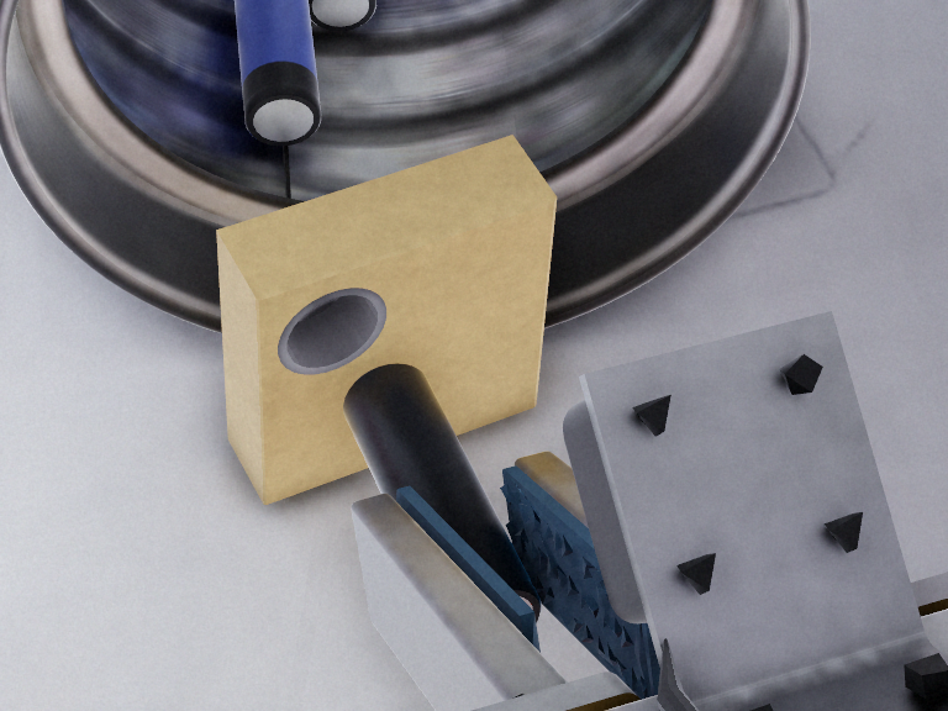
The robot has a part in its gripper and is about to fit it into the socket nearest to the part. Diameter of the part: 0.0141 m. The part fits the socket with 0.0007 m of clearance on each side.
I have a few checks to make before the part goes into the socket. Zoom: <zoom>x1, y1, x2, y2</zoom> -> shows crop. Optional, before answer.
<zoom>220, 210, 620, 610</zoom>
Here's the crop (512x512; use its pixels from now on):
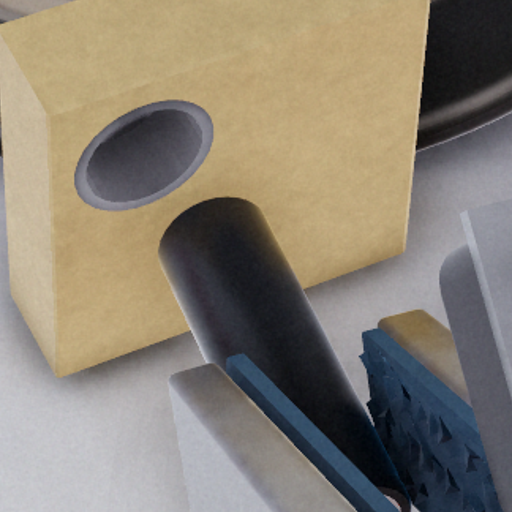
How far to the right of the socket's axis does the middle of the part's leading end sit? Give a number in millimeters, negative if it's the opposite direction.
1.9
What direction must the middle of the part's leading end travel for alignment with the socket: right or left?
left
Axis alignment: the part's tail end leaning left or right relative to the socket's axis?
left
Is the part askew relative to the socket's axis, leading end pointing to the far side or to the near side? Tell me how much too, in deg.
far side, 8 deg
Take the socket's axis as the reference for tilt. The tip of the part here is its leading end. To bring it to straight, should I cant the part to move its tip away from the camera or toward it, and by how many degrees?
Tip toward the camera, 8°
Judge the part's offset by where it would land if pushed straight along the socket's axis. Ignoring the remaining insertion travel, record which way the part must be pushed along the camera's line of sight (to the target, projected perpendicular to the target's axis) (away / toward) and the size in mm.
Toward, 7.5 mm
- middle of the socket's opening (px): x=144, y=156
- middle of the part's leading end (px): x=207, y=230
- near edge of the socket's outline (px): x=124, y=123
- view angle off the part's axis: 48 deg
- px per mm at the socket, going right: 8.2
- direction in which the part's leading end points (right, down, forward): [-0.35, -0.65, 0.67]
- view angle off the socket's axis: 53 deg
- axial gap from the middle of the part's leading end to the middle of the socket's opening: 9.1 mm
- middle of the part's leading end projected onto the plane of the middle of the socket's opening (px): x=176, y=178
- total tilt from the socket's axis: 8 deg
